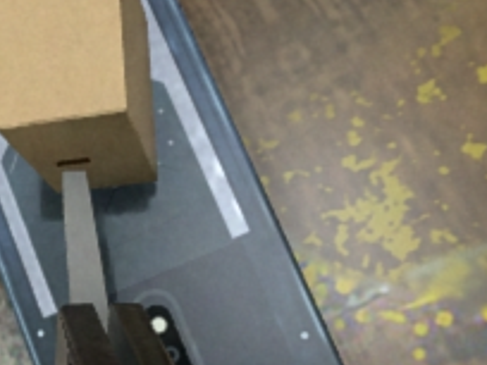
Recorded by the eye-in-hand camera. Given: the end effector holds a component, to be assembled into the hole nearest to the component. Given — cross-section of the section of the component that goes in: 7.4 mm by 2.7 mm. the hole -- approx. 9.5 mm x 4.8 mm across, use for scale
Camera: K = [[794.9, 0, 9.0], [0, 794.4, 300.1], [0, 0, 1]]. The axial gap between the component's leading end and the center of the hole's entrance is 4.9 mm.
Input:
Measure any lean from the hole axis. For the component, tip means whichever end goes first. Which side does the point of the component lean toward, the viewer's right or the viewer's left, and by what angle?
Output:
The viewer's left, 3°
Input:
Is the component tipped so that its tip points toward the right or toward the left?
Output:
Its tip points toward the left.
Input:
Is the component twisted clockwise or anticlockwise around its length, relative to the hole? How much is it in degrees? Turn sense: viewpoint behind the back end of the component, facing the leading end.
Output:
Unclear from this view: somewhere between 39 degrees clockwise and 1 degree clockwise. A closer look or another angle would help.
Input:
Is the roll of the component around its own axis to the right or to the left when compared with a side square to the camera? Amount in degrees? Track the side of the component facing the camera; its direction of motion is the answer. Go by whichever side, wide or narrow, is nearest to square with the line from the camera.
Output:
Hard to tell from this view: somewhere between 14 degrees left and 24 degrees right. A closer look or another angle would help.
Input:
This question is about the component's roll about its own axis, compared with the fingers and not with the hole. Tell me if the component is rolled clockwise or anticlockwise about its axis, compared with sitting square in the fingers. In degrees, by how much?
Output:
Can't tell exactly from this view: somewhere between 15 degrees clockwise and 23 degrees anticlockwise. I'd look again from closer, or from another side.
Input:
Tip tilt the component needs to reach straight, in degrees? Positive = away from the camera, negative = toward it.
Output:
-23°
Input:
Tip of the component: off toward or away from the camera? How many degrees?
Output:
Away, 23°
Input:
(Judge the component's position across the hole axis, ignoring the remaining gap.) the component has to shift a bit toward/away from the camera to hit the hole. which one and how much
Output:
away, 6 mm
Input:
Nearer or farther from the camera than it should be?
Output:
nearer
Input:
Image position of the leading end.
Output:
(73, 173)
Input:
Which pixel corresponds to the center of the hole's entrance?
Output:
(72, 162)
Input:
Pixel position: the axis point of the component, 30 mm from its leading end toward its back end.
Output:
(85, 273)
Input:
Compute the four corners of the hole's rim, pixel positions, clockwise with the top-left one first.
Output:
(52, 162), (88, 157), (91, 162), (56, 166)
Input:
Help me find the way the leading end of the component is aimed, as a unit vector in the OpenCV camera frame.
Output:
[-0.05, -0.86, 0.50]
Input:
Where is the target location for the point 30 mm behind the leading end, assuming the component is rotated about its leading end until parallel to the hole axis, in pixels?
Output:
(80, 290)
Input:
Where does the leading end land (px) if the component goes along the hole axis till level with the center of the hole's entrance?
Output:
(72, 154)
